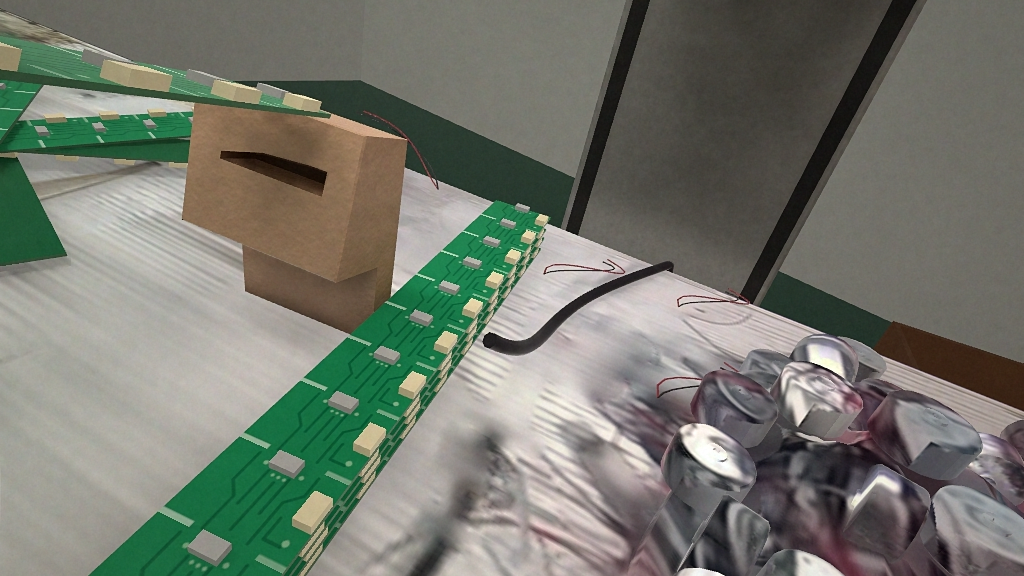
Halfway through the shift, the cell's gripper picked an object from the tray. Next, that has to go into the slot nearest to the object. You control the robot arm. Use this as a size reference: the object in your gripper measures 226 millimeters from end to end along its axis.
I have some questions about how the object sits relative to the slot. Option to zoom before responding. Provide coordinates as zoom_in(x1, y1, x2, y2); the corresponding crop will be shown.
zoom_in(0, 0, 530, 530)
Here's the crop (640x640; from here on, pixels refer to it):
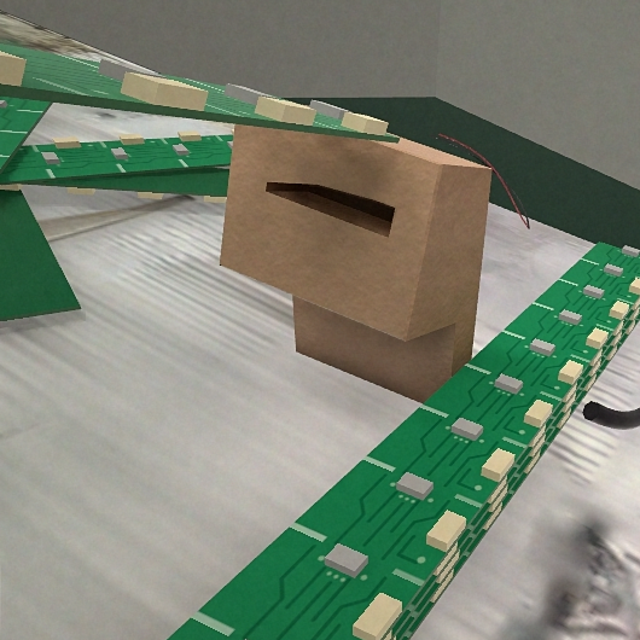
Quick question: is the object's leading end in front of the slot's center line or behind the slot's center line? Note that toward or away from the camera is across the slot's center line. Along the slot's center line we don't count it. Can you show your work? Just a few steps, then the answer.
Leading end at x=335, y=114, slot at x=328, y=199
Gap along the axis ≈ 3.7 mm
Pushed straight in, it lands at x=347, y=116
Its miss has a component of 21.2 px toward the viewer
Scale that way ≈ 3.84 px/mm
Offset = 21.2 / 3.84 = 5.5 mm
=> In front
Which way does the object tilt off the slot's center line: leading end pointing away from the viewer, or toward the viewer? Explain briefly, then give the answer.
Leading end at x=335, y=114
50 mm back along its center line: x=115, y=75
If it were straight, that would be at x=90, y=69
The difference has a component of 23.0 px toward the viewer
At about 5.57 px/mm, that's 23.0 / 5.57 = 4.1 mm
Its rear end leans asin(4.1 / 50) = 5° that way, so its leading end points away from the viewer
=> Away
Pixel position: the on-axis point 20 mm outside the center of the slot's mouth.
x=258, y=199
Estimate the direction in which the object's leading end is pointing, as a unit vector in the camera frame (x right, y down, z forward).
[0.18, -0.24, 0.95]
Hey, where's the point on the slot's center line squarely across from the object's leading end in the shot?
x=316, y=199
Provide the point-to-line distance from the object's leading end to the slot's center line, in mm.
19.0
